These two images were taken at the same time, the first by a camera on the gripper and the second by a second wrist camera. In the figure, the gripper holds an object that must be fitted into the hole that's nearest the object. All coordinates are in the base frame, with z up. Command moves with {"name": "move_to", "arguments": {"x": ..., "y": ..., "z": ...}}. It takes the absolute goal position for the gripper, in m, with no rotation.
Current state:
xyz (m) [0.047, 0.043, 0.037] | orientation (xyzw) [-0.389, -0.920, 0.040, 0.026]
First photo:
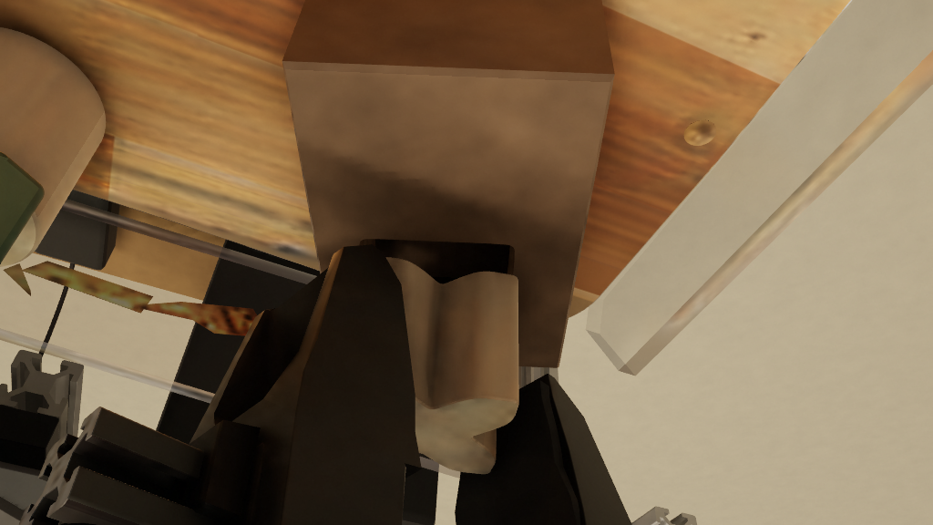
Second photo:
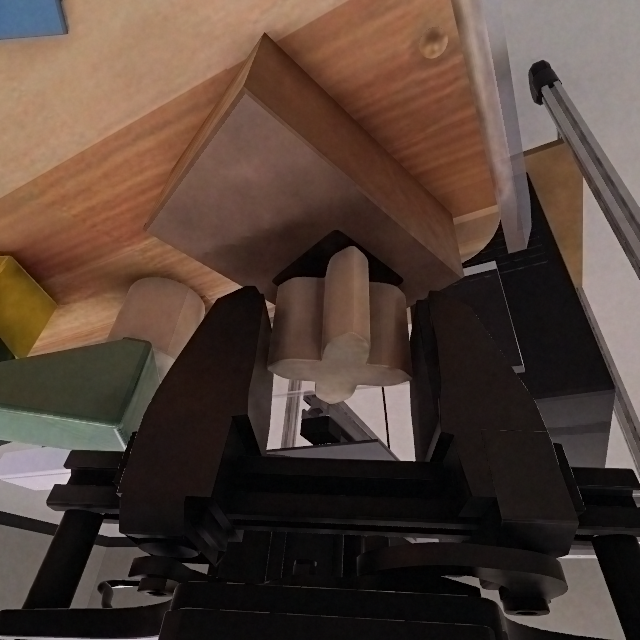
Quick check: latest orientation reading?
[-0.389, -0.920, 0.040, 0.026]
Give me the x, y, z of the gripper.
[0.047, 0.043, 0.037]
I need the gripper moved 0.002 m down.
{"name": "move_to", "arguments": {"x": 0.047, "y": 0.043, "z": 0.035}}
